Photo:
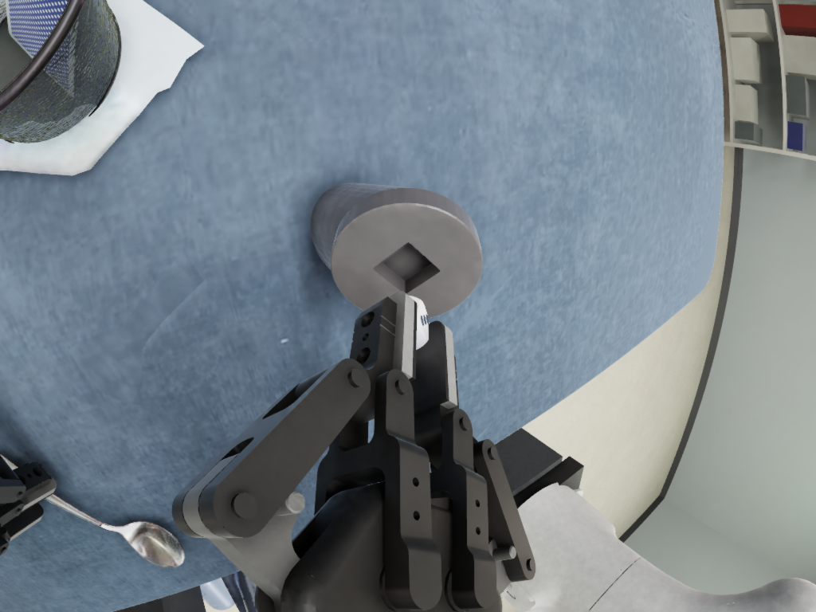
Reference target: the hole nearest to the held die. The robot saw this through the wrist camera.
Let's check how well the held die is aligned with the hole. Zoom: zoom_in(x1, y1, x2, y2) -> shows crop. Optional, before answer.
zoom_in(320, 180, 470, 330)
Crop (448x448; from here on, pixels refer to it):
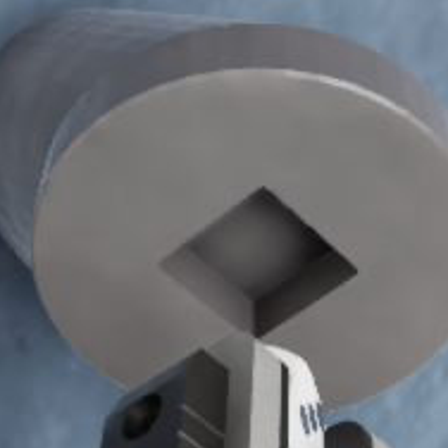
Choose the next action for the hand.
Turn the held die 25° counterclockwise, as seen from its tail end. Then push it straight in.
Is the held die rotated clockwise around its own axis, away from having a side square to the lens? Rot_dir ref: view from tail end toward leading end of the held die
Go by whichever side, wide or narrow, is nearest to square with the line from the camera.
no
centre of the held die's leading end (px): (254, 385)
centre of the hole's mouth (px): (258, 268)
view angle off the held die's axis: 46°
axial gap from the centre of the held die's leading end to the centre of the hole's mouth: 25 mm
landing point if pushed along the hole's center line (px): (254, 267)
